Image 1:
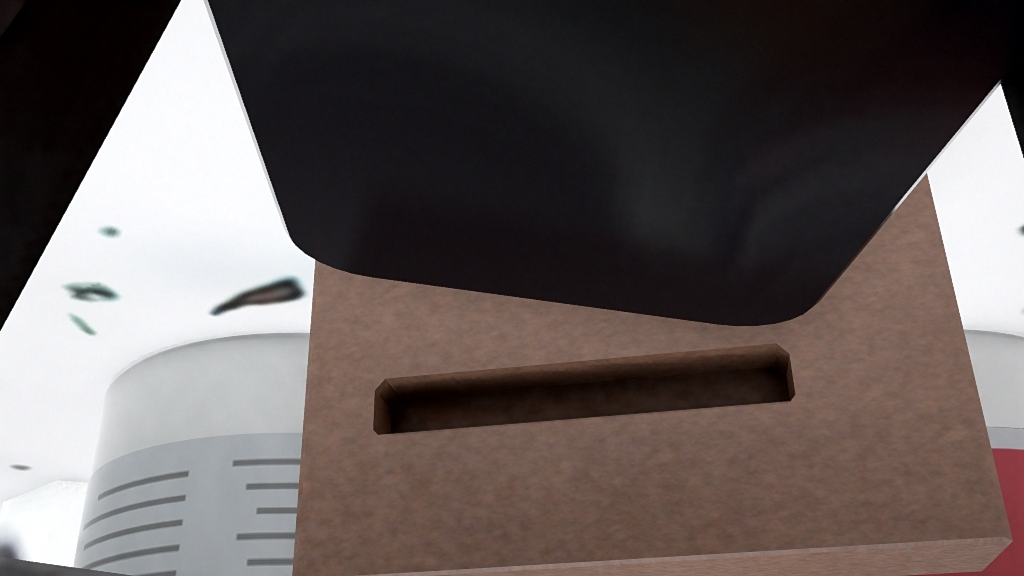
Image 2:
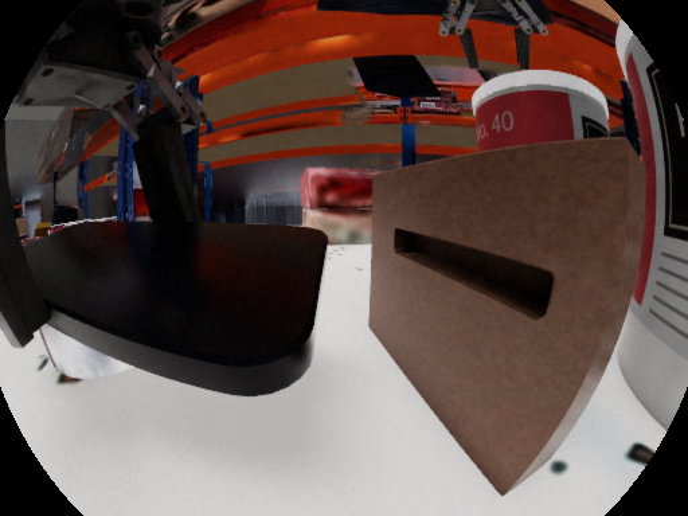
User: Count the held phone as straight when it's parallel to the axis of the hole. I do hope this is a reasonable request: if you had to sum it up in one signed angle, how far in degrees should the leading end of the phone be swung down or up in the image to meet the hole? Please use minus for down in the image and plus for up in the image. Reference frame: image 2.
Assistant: +7.5°

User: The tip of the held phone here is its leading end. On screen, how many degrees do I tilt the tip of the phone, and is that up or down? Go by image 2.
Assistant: 7.5°, up

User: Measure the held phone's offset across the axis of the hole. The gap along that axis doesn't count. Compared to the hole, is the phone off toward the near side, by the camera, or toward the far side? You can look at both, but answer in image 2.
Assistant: Toward the far side, 1.7 mm.

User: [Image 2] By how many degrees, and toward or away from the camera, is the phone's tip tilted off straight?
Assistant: 11.7 degrees, toward the camera.

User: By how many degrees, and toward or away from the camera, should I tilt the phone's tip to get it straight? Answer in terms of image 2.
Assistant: 11.7 degrees, away from the camera.

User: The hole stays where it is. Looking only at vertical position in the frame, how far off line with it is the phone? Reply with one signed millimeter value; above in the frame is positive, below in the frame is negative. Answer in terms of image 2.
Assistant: -3.7 mm

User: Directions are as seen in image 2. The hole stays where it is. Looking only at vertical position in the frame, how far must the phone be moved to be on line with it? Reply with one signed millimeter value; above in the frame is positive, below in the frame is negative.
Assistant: +3.7 mm
